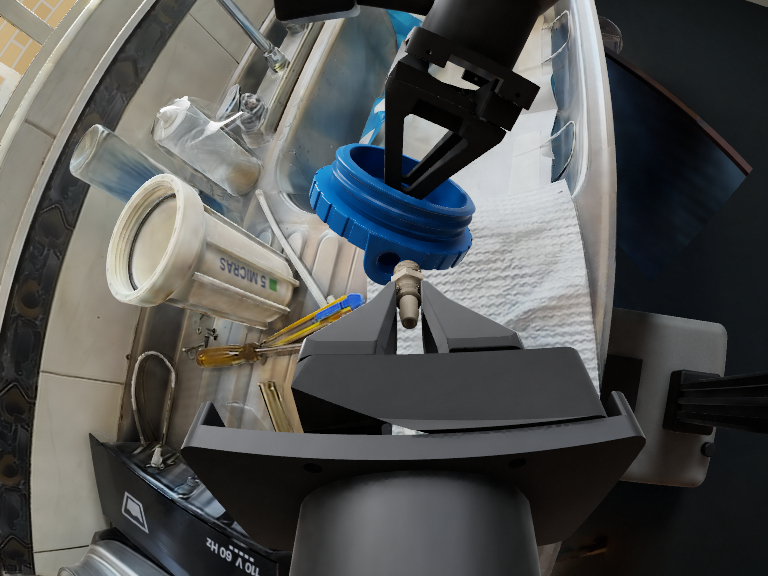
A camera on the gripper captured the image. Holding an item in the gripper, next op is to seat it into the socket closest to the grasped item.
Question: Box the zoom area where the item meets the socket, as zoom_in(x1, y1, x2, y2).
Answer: zoom_in(350, 210, 510, 370)
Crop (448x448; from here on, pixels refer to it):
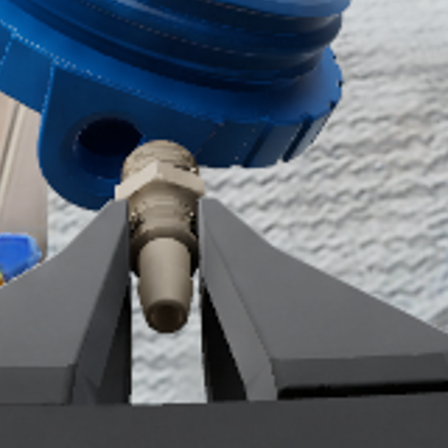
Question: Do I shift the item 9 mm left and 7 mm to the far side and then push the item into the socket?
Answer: No. Tilt the item's back end 8 degrees to the far side, pivoting on its leading end. Then make that move, and guide it straight in.
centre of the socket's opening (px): (110, 154)
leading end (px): (160, 174)
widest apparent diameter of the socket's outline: 91 px
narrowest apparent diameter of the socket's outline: 76 px
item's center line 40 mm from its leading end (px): (166, 299)
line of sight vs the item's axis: 26 degrees
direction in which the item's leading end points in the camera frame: [0.03, -0.47, 0.88]
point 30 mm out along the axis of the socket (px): (112, 250)
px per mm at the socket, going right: 5.3
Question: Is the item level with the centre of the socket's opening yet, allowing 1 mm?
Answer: no
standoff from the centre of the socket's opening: 18 mm
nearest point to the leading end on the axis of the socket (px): (111, 208)
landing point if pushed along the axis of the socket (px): (155, 121)
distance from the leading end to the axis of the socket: 11 mm
